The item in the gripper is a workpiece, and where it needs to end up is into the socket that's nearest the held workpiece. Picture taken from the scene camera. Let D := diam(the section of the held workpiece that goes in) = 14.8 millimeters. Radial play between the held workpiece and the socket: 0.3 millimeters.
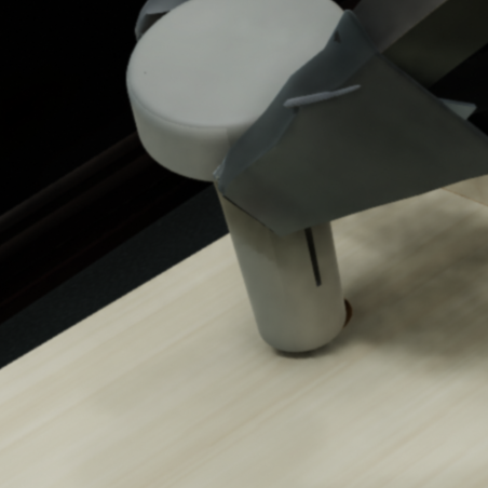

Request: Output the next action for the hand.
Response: Tilt the workpiece's rear end 3° right and 11° away from the camera, pivoting on its leading end. Shift the workpiece 6 mm away from the camera. Then slide it straight in.
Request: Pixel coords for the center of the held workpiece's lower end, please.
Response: [302, 321]
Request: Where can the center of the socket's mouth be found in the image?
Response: [304, 316]
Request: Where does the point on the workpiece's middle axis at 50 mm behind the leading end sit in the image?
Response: [245, 77]
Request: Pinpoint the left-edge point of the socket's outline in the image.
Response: [257, 323]
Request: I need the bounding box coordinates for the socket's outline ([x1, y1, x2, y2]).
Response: [257, 290, 351, 342]
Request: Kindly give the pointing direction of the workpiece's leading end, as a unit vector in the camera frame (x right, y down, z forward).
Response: [0.20, 0.69, 0.70]
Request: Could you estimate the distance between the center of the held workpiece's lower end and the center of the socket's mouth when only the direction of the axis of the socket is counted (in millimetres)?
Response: 3 mm
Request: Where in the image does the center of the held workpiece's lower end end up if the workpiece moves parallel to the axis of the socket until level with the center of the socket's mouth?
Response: [304, 336]
